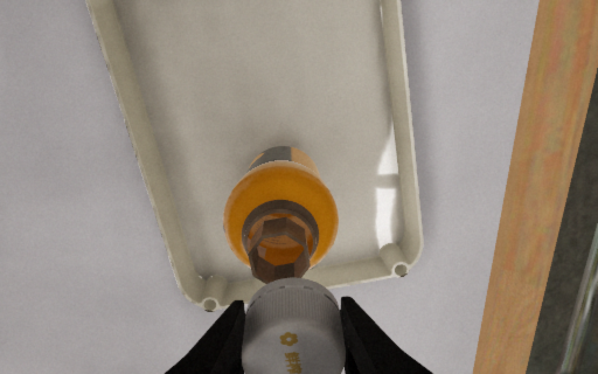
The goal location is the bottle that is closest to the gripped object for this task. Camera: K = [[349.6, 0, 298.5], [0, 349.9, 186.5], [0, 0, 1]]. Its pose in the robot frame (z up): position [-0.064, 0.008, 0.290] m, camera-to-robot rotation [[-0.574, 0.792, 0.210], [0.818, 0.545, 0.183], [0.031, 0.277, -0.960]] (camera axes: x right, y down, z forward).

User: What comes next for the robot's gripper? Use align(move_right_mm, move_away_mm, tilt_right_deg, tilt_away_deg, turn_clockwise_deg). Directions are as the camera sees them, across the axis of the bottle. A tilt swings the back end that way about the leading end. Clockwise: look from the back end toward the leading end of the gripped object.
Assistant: align(-5.2, -5.2, 0, -7, 0)
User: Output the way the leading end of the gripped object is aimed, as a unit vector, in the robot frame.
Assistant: [-0.10, -0.07, -0.99]
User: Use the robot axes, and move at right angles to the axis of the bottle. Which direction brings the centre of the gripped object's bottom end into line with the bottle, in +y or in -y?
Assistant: -y
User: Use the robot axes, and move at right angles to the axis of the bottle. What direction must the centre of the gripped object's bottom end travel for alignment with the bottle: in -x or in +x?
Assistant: -x
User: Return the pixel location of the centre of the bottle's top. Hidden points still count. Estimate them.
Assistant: (279, 260)
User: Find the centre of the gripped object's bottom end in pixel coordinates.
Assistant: (293, 315)
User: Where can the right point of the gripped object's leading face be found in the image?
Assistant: (339, 315)
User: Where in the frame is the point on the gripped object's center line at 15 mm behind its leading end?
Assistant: (293, 352)
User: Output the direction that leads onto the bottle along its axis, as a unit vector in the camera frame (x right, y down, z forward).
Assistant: [-0.03, -0.28, 0.96]
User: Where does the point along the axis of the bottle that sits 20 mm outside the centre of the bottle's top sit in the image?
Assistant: (278, 287)
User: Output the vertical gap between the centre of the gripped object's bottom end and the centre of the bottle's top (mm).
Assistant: 28.1 mm
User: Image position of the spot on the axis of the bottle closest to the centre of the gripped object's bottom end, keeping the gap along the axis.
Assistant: (277, 301)
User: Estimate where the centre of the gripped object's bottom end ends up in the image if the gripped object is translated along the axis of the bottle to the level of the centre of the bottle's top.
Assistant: (292, 272)
